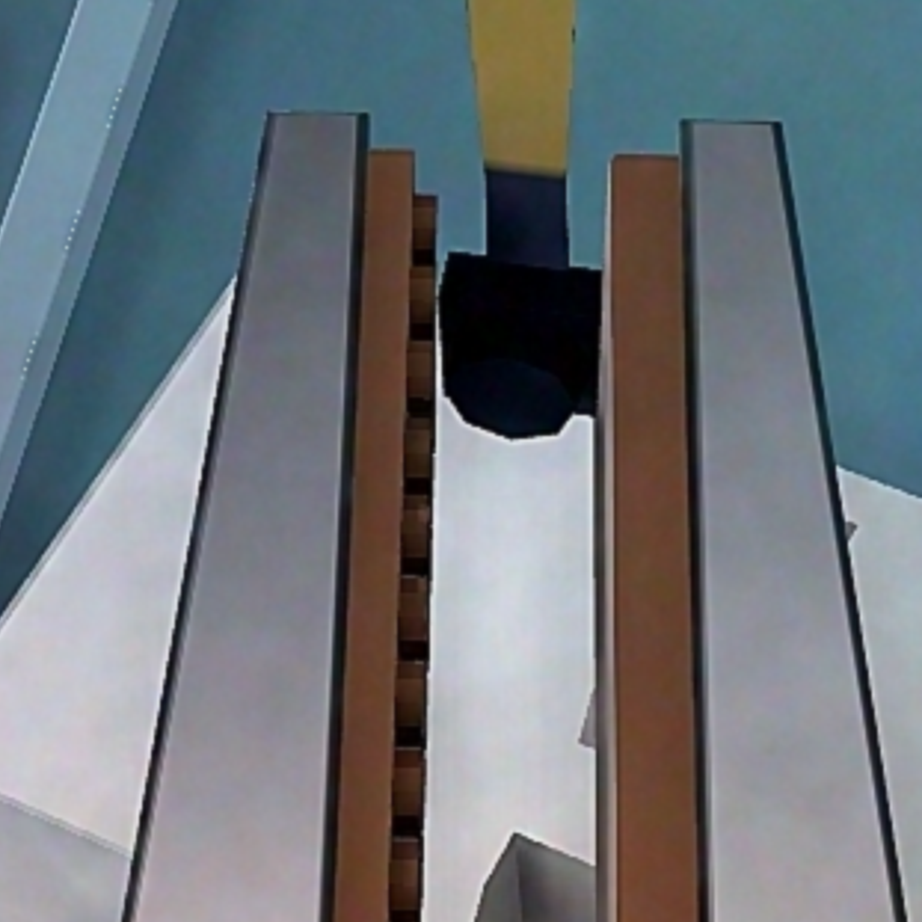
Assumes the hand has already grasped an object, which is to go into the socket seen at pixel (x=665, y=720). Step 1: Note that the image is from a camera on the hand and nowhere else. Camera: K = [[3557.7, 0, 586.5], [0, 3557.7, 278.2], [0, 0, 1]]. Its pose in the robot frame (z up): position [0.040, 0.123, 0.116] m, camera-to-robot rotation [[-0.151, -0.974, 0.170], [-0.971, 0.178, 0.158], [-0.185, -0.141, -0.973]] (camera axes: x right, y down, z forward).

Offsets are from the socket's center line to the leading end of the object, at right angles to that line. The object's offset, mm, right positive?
-6 mm

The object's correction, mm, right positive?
6 mm

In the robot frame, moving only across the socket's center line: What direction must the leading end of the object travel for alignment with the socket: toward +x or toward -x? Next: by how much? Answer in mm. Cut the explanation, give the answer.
1 mm +x

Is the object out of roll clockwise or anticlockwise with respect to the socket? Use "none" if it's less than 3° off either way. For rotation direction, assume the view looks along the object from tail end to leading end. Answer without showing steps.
anticlockwise

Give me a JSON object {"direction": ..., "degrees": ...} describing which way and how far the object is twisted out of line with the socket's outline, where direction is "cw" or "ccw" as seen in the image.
{"direction": "ccw", "degrees": 16.6}

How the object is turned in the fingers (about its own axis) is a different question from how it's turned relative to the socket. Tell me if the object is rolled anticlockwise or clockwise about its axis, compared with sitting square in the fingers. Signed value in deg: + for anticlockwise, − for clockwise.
-9.8

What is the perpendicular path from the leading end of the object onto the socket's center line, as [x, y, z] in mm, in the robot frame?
[1.0, -6.4, -2.1]

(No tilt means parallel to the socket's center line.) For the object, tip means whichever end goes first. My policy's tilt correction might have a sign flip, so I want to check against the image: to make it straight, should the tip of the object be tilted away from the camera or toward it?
The tip should be tilted away from the camera.

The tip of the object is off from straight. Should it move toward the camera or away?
away

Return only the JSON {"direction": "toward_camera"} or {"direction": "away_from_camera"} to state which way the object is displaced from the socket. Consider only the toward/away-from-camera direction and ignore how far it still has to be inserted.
{"direction": "toward_camera"}

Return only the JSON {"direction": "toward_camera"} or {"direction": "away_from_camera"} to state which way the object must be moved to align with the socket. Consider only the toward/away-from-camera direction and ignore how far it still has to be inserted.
{"direction": "away_from_camera"}

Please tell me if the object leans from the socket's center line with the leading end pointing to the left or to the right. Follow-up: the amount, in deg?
1.3° left
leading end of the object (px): (521, 404)
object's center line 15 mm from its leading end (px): (514, 193)
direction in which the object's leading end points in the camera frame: [0.01, 0.64, 0.77]
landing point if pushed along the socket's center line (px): (547, 756)
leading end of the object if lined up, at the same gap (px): (658, 365)
